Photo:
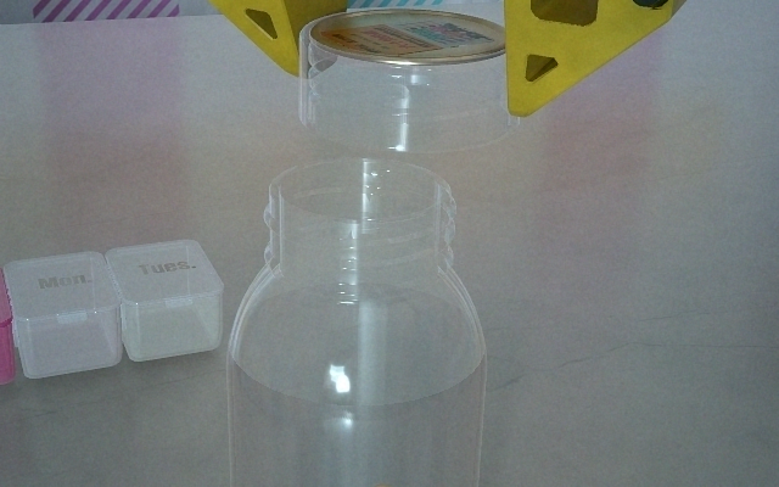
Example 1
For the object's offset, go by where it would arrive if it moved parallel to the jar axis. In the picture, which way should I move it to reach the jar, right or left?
left
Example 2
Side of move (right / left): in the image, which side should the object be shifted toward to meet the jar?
Left
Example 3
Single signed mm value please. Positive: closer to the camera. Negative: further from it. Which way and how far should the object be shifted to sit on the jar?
-1.4
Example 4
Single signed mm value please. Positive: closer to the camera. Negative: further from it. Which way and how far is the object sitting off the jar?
1.4
